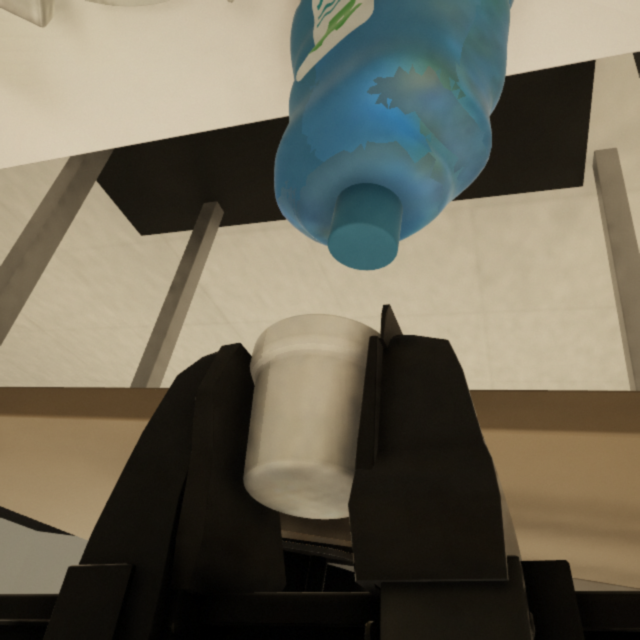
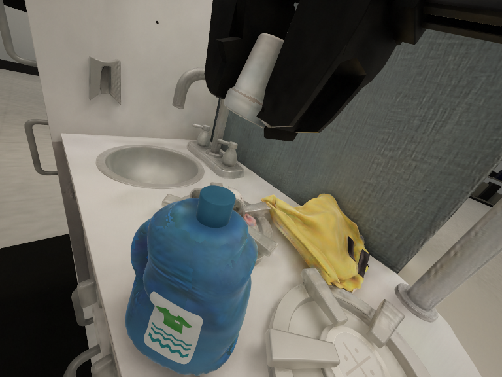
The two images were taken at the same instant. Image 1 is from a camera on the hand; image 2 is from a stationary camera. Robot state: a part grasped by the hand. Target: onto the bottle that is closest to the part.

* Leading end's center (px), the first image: (325, 360)
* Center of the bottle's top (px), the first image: (362, 249)
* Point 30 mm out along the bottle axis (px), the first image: (342, 370)
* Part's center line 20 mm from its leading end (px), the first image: (311, 468)
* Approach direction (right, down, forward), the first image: [0.16, -0.82, 0.54]
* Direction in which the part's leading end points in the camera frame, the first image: [0.11, -0.74, 0.66]
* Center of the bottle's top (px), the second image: (218, 194)
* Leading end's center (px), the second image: (253, 119)
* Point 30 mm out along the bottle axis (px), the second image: (236, 124)
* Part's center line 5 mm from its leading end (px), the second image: (259, 106)
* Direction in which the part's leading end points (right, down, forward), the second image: [-0.43, 0.81, 0.41]
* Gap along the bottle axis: 33 mm
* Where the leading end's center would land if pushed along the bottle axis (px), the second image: (232, 191)
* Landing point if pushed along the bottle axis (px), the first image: (350, 223)
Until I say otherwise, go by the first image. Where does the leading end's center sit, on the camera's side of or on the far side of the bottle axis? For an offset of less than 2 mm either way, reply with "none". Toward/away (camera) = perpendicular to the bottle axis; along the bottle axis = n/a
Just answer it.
Camera's side
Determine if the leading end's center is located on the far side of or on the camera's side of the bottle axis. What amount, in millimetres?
Camera's side, 7 mm
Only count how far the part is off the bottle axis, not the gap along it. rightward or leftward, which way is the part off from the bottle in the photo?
leftward
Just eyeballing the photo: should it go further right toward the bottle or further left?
It should go further right.
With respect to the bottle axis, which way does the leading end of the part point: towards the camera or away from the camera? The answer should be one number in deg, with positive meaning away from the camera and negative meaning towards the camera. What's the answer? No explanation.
8
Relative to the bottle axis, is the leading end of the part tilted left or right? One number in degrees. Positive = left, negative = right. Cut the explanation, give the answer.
2
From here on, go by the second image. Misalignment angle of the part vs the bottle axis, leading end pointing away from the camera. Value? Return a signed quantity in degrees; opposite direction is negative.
-1
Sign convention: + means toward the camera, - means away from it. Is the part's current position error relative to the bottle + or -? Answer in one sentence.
The error is -.
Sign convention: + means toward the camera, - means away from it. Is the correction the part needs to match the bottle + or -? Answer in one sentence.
The correction is +.
